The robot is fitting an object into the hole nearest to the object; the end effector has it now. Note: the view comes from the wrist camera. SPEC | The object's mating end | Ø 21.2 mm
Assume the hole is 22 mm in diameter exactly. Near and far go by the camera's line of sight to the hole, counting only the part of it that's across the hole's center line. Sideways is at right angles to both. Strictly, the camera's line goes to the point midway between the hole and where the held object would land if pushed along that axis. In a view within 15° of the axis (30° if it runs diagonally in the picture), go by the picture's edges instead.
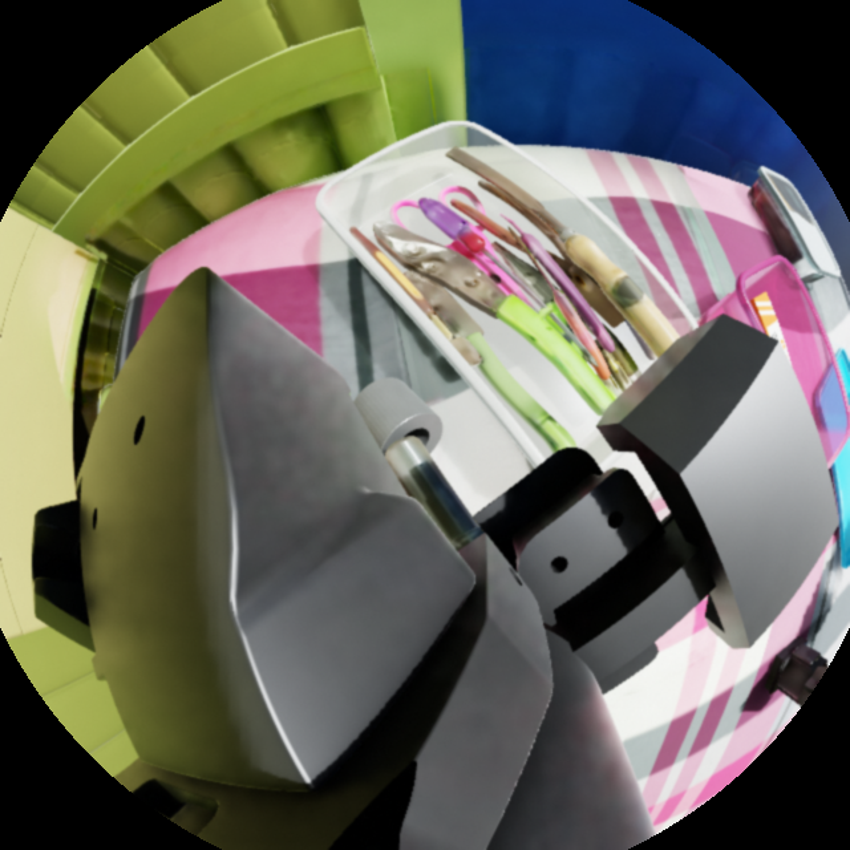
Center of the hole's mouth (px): (413, 444)
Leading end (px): (401, 448)
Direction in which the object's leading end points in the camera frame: [-0.50, -0.71, 0.50]
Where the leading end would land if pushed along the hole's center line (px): (399, 445)

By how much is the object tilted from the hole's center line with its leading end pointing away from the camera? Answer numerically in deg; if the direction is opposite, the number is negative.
-5

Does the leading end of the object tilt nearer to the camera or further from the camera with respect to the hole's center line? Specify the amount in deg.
Nearer, 5°

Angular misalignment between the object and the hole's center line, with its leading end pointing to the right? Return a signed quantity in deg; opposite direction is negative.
7

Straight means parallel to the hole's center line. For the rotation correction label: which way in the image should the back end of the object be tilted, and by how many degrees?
Right, 7°

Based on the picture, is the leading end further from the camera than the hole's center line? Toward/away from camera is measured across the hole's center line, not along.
No
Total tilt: 9°
